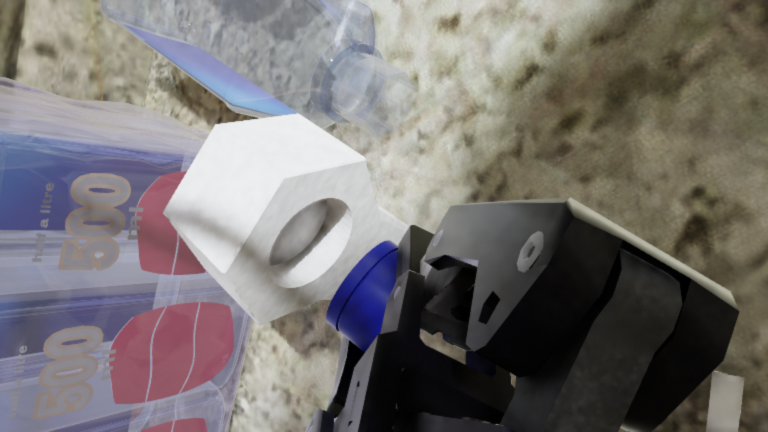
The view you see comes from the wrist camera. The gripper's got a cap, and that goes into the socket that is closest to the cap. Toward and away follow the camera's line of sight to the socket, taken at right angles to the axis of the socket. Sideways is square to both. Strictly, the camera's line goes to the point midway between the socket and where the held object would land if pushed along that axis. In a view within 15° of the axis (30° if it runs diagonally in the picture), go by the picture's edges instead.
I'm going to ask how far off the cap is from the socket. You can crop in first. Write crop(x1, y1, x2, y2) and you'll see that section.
crop(220, 180, 440, 400)
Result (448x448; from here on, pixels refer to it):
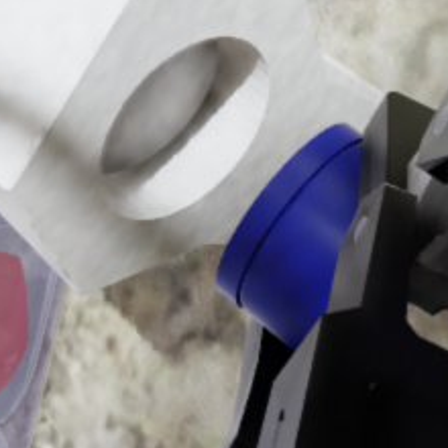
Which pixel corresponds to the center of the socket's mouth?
[188, 130]
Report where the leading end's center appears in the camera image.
[287, 208]
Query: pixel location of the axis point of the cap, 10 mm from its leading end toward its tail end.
[338, 248]
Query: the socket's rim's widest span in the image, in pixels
216 px
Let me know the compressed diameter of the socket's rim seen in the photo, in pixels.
125 px
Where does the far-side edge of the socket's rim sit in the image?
[233, 167]
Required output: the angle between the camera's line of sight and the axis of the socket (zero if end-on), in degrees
54.3°
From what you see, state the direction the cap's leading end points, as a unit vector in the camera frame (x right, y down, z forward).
[-0.77, -0.56, 0.30]
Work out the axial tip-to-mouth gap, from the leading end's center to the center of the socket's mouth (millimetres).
20 mm
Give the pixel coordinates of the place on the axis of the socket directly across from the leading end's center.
[271, 200]
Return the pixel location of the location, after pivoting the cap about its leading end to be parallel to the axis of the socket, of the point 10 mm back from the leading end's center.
[332, 246]
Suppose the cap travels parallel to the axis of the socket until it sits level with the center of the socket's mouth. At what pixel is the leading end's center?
[205, 139]
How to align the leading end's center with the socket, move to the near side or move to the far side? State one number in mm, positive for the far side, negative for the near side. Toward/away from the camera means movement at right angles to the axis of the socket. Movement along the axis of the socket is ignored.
-5
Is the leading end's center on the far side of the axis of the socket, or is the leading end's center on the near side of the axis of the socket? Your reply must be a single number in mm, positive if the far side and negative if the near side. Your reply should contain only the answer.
+5
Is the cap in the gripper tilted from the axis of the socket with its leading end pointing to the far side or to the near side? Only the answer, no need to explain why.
Near side
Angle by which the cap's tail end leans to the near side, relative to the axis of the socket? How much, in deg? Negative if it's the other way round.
-14.0
